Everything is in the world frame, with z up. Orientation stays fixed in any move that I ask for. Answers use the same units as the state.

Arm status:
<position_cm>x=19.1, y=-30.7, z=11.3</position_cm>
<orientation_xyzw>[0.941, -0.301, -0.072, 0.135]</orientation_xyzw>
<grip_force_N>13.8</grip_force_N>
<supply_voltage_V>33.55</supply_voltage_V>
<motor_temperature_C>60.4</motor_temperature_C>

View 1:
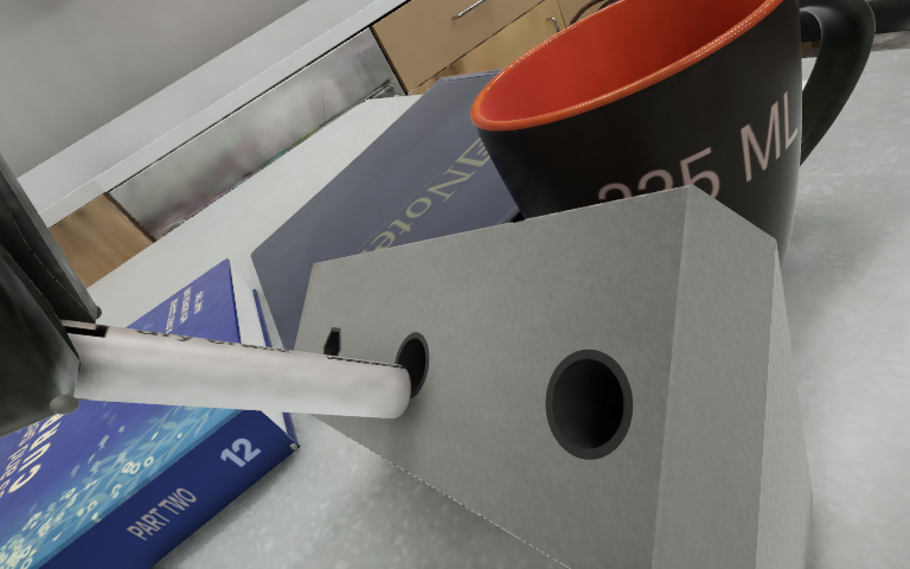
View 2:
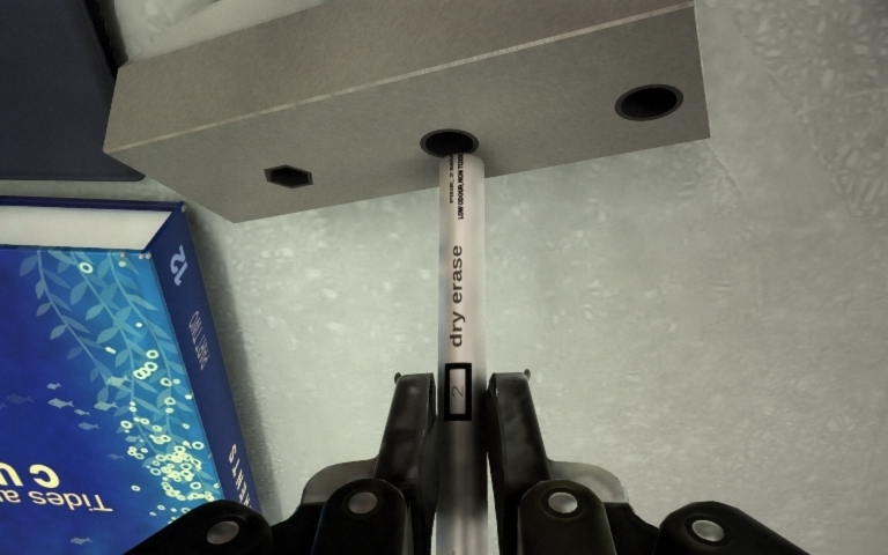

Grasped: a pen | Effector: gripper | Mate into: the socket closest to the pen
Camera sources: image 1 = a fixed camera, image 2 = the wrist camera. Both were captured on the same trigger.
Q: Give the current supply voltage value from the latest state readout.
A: 33.55 V
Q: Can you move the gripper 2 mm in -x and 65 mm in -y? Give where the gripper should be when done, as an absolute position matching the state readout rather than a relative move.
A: x=18.9, y=-37.2, z=11.3
